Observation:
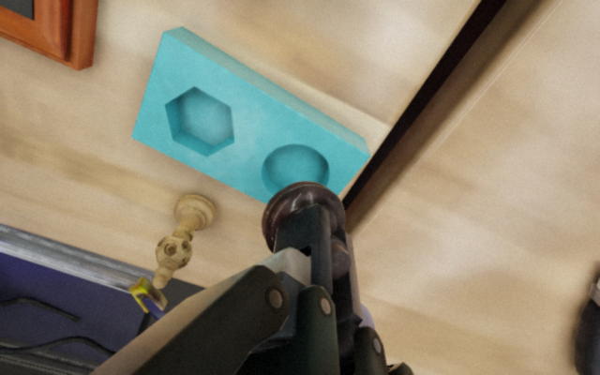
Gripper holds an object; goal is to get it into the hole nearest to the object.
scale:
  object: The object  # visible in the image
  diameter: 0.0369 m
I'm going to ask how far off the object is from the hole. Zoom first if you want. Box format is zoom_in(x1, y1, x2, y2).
zoom_in(220, 50, 460, 290)
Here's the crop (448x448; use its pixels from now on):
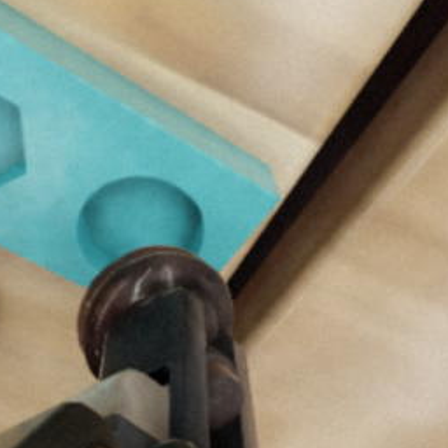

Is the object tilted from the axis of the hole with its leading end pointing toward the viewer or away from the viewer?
away

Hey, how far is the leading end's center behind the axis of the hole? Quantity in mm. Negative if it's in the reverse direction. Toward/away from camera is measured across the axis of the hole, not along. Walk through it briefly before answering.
Leading end at (148, 313), hole at (140, 233)
Gap along the axis ≈ 42.7 mm
Pushed straight in, it lands at (154, 224)
Its miss has a component of 10.2 px toward the viewer
Scale that way ≈ 2.78 px/mm
Offset = 10.2 / 2.78 = 3.7 mm
Final answer: -3.7

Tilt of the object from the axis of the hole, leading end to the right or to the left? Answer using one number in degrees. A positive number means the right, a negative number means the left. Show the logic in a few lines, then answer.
Leading end at (148, 313)
30 mm back along its center line: (199, 379)
If it were straight, that would be at (143, 409)
The difference has a component of 52.8 px to the right
At about 5.07 px/mm, that's 52.8 / 5.07 = 10.4 mm
Its back end leans asin(10.4 / 30) = 20° that way, so its leading end points to the left
Final answer: -20
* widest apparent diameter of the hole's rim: 127 px
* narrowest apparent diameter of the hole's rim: 109 px
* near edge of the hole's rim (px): (144, 175)
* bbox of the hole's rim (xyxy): [77, 175, 203, 285]
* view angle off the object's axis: 33 degrees
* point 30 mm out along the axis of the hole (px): (134, 292)
